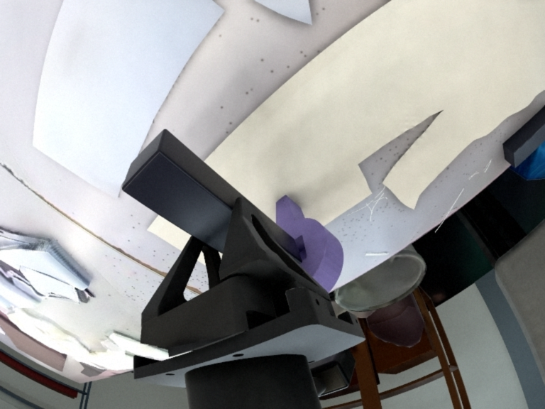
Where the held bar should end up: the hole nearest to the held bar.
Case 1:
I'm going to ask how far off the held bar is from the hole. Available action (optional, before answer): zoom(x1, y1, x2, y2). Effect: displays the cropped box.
zoom(150, 140, 340, 330)
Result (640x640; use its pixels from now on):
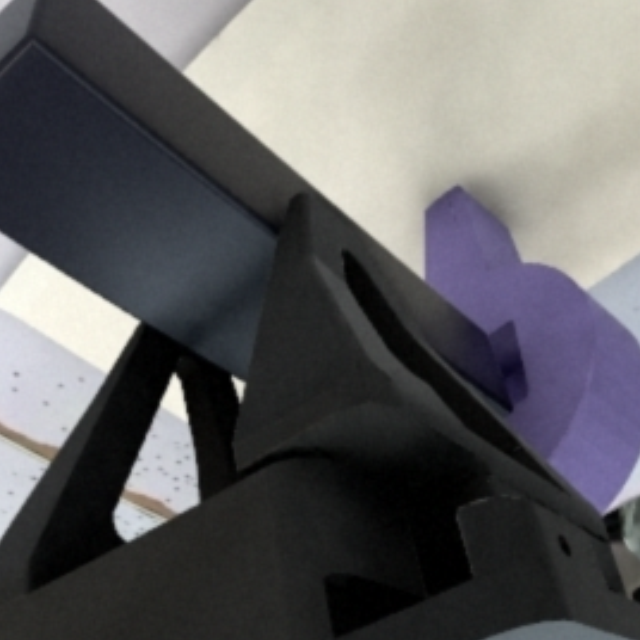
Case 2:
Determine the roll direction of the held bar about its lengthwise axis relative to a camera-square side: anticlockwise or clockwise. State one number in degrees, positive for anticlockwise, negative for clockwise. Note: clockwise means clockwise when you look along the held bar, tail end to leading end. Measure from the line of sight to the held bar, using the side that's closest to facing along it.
-32
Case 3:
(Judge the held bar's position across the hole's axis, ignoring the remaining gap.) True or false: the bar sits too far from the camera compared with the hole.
False
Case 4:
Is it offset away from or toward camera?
Toward
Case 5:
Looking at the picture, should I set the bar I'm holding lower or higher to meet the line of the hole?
higher
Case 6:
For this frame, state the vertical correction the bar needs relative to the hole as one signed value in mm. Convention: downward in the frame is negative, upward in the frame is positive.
+6.4 mm
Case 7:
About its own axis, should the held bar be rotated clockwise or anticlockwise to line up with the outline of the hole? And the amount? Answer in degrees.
clockwise, 3°
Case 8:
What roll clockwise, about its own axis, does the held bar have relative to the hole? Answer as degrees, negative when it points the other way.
-3
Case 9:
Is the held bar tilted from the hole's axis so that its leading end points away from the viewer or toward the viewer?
away
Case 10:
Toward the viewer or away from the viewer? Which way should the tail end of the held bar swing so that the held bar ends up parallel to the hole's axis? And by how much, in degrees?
away, 13°
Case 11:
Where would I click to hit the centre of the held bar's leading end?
(447, 403)
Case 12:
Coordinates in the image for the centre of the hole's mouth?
(469, 389)
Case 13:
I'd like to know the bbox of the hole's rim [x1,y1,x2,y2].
[417, 318, 529, 460]
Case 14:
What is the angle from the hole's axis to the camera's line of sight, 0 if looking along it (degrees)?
51°
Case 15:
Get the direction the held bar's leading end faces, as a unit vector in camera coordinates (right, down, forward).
[0.56, 0.51, 0.65]
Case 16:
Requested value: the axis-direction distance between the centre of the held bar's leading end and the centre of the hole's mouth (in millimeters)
6.5 mm
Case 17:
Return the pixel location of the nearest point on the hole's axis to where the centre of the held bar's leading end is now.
(453, 378)
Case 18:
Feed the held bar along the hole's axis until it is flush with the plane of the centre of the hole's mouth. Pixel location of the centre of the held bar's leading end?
(463, 413)
